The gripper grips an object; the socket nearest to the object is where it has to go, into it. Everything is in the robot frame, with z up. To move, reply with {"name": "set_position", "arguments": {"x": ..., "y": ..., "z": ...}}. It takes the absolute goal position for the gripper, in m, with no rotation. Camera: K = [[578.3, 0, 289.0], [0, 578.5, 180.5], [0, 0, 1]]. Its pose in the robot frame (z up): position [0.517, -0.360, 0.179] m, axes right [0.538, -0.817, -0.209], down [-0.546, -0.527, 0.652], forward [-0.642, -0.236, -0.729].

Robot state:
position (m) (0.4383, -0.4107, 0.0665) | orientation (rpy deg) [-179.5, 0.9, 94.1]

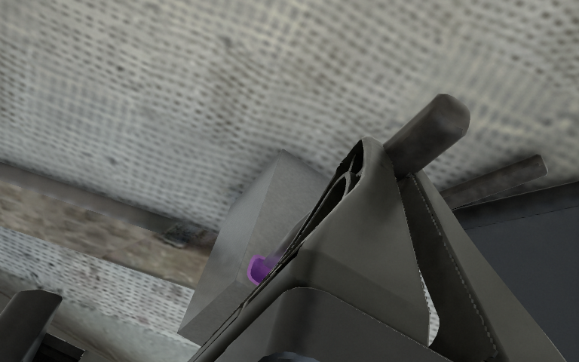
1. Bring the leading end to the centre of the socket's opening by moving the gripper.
{"name": "set_position", "arguments": {"x": 0.4357, "y": -0.4100, "z": 0.0683}}

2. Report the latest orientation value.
[-179.5, 0.9, 94.1]
